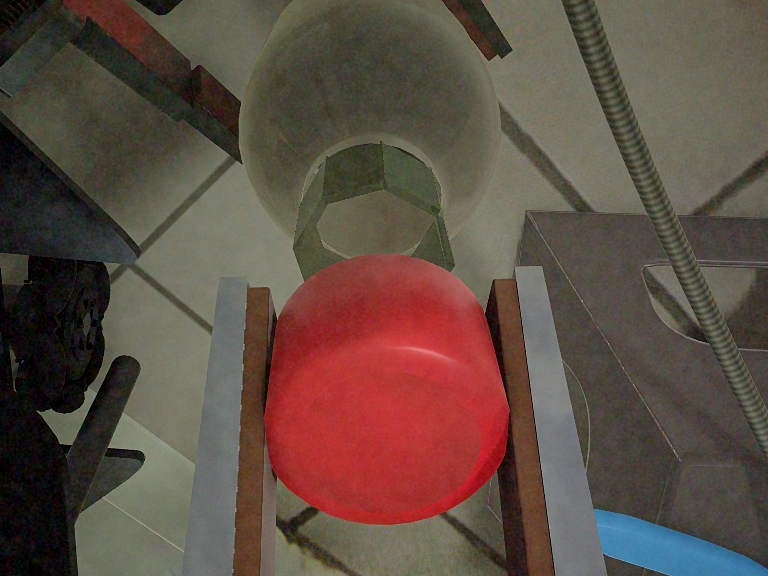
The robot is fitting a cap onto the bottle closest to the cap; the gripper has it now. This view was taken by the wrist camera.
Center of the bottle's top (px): (374, 257)
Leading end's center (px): (381, 339)
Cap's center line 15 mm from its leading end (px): (385, 405)
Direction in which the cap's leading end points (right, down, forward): [-0.04, -0.53, 0.85]
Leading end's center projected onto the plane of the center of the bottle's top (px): (380, 292)
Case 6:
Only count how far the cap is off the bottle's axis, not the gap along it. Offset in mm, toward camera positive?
-6 mm
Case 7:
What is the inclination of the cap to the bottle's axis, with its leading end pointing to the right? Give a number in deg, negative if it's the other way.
-1
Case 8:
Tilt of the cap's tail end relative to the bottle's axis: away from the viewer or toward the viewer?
Away
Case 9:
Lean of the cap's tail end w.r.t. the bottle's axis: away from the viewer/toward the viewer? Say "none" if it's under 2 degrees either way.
Away
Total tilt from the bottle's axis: 4 degrees
